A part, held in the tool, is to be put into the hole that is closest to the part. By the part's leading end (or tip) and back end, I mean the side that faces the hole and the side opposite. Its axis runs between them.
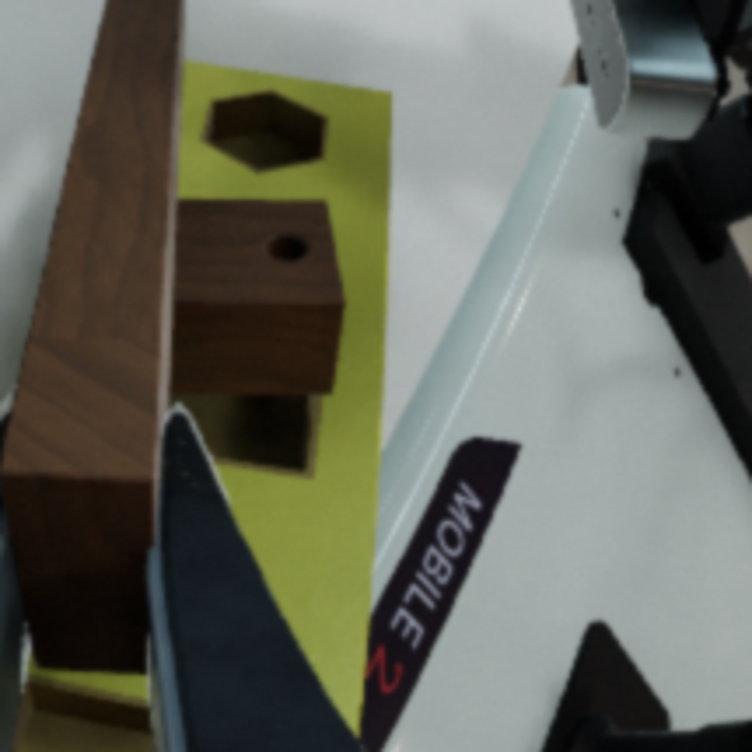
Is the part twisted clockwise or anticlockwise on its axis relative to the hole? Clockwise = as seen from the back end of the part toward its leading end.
Anticlockwise

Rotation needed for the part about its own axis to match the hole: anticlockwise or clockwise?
Clockwise

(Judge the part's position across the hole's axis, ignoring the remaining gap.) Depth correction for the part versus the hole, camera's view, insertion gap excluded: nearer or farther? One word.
nearer

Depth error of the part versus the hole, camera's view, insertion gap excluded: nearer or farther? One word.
farther

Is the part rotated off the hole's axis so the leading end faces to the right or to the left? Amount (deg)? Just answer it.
4° right

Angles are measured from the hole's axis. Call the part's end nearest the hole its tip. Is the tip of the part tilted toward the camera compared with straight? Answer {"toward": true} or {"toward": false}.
{"toward": true}

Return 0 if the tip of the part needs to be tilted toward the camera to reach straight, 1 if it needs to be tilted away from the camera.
1

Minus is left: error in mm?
1.5 mm
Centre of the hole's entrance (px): (216, 385)
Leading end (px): (232, 339)
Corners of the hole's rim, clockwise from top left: (138, 306), (320, 337), (305, 471), (100, 435)
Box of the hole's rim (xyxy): [100, 306, 320, 471]
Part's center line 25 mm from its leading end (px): (238, 220)
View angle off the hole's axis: 38°
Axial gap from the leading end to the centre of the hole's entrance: 10.6 mm
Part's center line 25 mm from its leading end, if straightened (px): (248, 235)
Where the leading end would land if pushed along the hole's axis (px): (226, 376)
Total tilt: 9°
